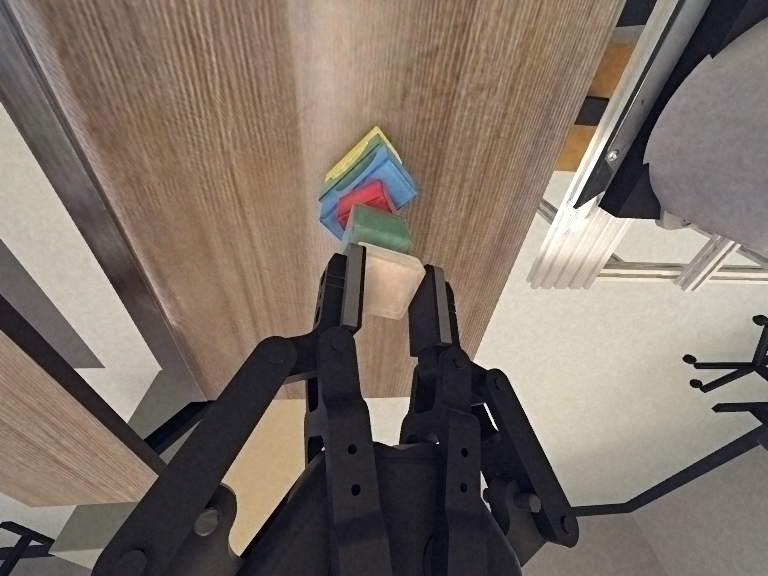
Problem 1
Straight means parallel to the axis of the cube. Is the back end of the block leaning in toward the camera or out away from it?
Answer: toward

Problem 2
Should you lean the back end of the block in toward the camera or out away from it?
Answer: away

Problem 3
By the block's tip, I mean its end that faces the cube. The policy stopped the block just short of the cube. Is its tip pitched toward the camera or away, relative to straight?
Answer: Its tip is pitched away from the camera.

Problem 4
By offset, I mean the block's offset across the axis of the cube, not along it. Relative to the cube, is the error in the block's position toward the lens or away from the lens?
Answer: Away from the lens

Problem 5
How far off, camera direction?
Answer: 5.6 mm too far from the camera.

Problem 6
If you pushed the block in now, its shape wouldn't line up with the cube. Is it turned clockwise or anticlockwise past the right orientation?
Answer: It's turned clockwise past it.

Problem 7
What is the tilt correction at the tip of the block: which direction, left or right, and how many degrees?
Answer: Right, 7°

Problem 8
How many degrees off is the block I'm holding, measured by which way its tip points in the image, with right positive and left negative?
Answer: -7°

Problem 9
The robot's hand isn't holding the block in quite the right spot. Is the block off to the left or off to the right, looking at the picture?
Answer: It's off to the right.

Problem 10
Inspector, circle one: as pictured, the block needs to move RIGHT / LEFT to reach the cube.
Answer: Left
